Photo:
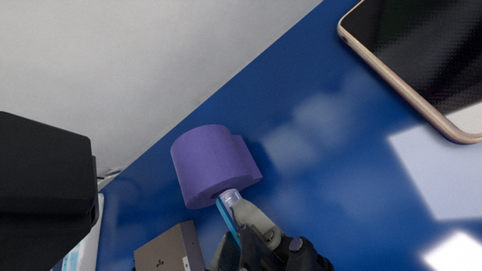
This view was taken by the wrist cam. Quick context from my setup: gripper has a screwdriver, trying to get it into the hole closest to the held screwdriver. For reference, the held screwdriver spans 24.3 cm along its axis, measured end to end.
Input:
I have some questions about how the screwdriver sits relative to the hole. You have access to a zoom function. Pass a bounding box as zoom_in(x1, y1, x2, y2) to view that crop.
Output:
zoom_in(180, 150, 280, 250)
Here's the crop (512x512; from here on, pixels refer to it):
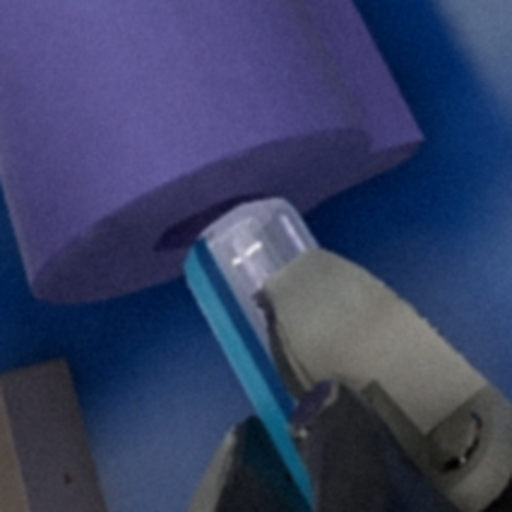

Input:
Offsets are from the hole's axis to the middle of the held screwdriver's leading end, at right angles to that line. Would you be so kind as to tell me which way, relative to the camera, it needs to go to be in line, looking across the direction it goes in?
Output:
Away from the camera

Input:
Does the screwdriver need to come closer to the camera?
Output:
No.

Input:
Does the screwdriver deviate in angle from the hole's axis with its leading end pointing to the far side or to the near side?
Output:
far side

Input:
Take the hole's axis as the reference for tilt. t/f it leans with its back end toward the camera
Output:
true

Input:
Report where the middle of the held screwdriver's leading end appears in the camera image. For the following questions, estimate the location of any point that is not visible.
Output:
(229, 222)

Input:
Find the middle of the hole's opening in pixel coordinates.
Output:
(212, 222)

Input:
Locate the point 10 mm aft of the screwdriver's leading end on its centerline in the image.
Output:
(256, 269)

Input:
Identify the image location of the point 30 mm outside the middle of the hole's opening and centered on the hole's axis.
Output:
(272, 376)

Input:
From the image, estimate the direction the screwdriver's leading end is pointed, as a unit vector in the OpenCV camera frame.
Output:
[-0.54, -0.70, 0.46]

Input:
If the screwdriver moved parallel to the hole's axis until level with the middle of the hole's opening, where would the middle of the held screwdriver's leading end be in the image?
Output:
(221, 204)

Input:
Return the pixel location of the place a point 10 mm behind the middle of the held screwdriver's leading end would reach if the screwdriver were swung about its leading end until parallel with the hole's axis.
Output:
(249, 274)
